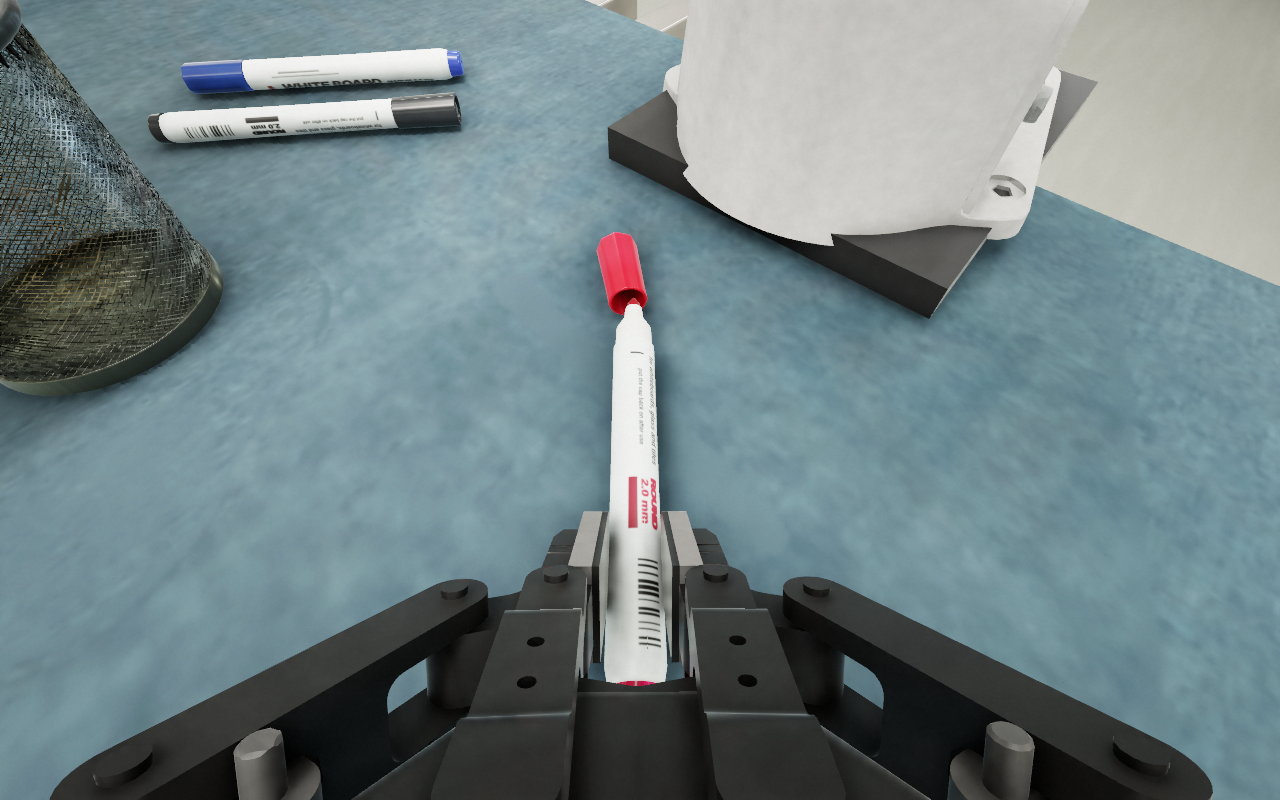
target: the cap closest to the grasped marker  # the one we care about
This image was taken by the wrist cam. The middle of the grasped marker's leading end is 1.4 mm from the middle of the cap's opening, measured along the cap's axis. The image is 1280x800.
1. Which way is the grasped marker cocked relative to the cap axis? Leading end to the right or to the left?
Right
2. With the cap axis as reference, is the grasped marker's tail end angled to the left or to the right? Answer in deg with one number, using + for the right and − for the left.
-8
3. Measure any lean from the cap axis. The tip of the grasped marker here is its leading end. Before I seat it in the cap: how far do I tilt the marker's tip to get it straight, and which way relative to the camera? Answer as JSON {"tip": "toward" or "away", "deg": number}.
{"tip": "toward", "deg": 4}
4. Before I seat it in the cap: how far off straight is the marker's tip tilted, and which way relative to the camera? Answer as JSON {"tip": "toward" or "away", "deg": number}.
{"tip": "away", "deg": 4}
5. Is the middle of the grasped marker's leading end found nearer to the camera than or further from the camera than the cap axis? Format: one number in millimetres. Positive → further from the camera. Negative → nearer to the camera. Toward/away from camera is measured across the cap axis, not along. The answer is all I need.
-2
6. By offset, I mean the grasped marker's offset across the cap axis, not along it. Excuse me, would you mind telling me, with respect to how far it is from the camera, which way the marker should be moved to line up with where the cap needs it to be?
Farther from the camera
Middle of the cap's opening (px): [628, 301]
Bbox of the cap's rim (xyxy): [611, 289, 644, 313]
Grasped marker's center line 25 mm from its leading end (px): [633, 347]
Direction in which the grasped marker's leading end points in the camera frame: [-0.01, -0.80, 0.61]
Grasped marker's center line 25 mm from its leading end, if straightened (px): [644, 348]
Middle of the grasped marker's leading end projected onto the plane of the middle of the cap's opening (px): [632, 296]
